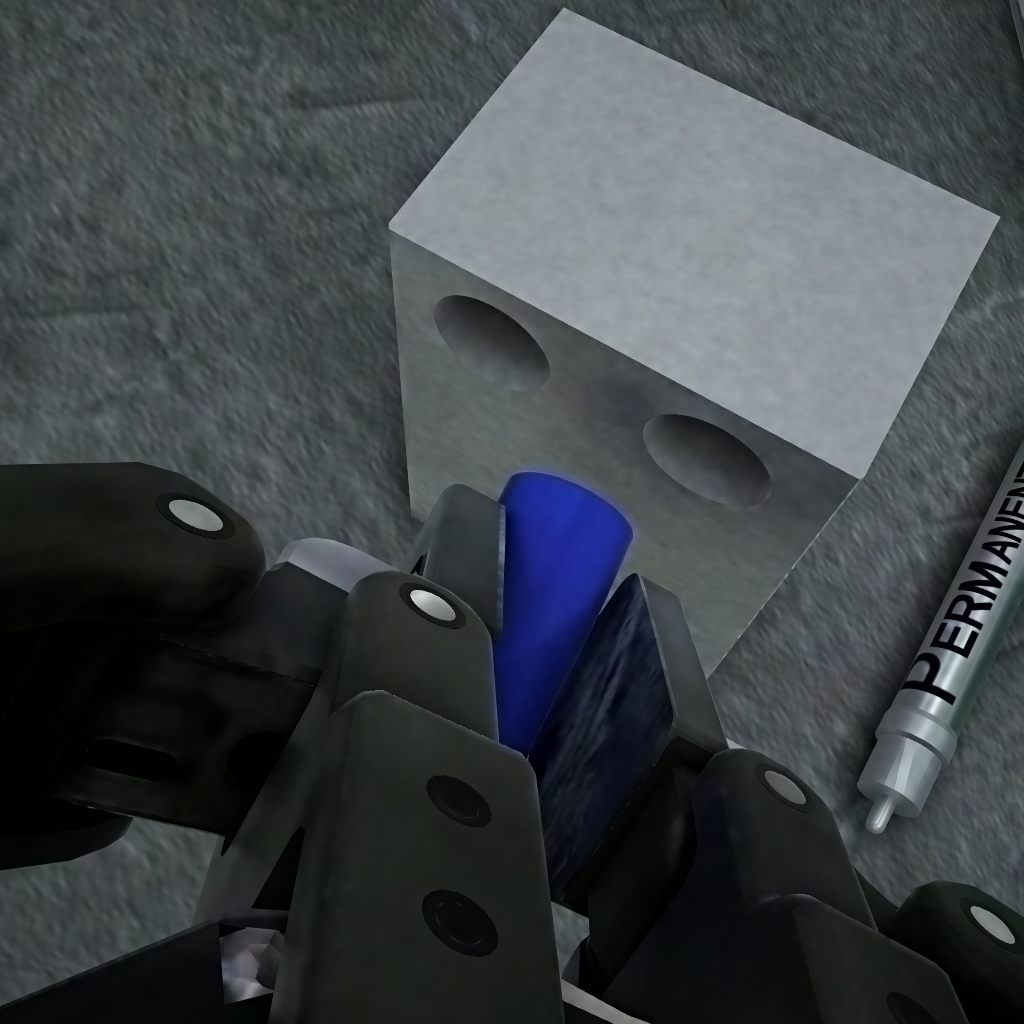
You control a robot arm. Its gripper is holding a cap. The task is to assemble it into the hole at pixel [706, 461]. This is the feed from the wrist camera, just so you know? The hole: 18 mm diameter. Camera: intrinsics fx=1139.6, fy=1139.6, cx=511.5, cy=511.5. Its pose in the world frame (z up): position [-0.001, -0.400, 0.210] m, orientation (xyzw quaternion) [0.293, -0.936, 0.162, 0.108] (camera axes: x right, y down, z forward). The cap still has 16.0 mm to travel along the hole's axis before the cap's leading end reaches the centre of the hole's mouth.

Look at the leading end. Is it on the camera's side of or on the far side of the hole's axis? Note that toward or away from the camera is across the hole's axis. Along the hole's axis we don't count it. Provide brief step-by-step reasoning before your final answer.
Leading end at (572, 505), hole at (706, 461)
Gap along the axis ≈ 16.0 mm
Pushed straight in, it lands at (634, 407)
Its miss has a component of 9.7 px towards the camera
Scale that way ≈ 3.87 px/mm
Offset = 9.7 / 3.87 = 2.5 mm
=> camera's side
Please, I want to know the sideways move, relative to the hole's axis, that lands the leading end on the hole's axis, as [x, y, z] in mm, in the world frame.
[-11.5, 0.0, -0.2]
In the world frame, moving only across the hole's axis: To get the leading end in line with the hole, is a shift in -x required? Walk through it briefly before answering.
Move right ≈ 11.2 mm, along [-0.98, 0.00, 0.20]
Move away from the camera ≈ 2.5 mm, along [-0.20, 0.00, -0.98]
x: 11.2 × -0.98 + 2.5 × -0.2 = -11.5 mm
=> yes
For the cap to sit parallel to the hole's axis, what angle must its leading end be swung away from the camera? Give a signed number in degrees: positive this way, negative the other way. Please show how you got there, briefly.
If it were straight, the cap would be seen about 67° from end-on
It's seen about 71° from end-on
Its tail end leans 71 - 67 = 4° away from the camera, so its leading end points towards the camera
=> 4
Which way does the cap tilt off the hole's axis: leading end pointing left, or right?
left
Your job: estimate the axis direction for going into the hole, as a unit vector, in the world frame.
[0.00, -1.00, 0.00]
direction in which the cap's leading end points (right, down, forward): [0.43, -0.85, 0.30]
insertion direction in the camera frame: [0.51, -0.78, 0.37]
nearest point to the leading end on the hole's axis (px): (647, 561)
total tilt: 7°
